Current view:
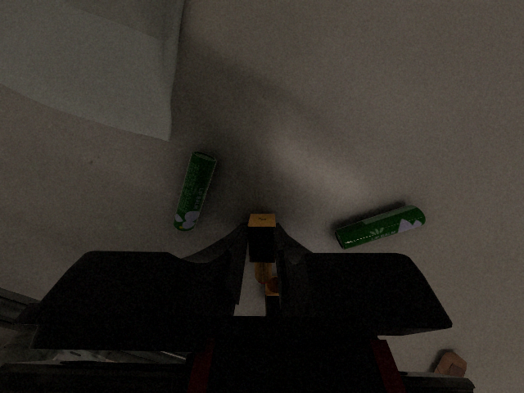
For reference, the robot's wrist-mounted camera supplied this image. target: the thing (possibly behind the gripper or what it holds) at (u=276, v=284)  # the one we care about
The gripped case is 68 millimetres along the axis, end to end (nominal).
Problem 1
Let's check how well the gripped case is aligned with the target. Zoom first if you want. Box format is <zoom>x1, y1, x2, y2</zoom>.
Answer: <zoom>210, 220, 320, 330</zoom>
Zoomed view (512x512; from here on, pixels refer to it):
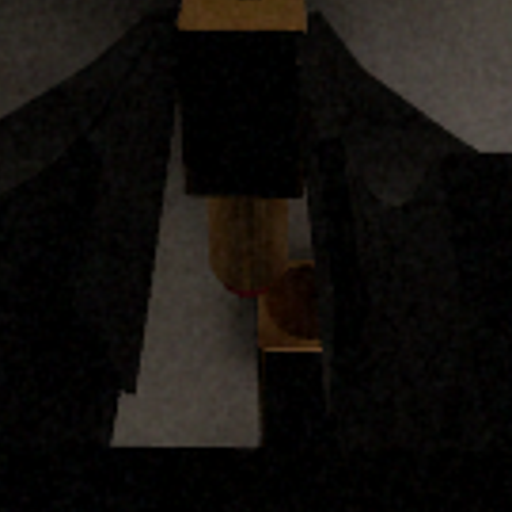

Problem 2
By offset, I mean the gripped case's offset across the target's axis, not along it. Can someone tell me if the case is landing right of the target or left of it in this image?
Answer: It's landing left of it.

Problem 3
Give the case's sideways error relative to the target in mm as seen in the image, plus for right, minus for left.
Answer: -13.2 mm

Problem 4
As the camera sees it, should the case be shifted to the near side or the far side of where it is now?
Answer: the far side

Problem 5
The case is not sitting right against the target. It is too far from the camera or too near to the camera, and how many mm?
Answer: Too near to the camera, by 2.3 mm.

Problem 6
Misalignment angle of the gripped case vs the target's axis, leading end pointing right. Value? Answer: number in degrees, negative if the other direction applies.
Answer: 0
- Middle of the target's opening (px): (308, 300)
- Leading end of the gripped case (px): (248, 274)
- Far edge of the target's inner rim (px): (306, 264)
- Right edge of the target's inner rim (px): (351, 301)
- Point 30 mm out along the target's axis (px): (309, 192)
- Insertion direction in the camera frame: [0.02, 0.94, 0.34]
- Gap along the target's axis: 9.8 mm
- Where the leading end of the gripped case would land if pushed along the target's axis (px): (249, 308)
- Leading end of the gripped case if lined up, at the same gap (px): (308, 266)
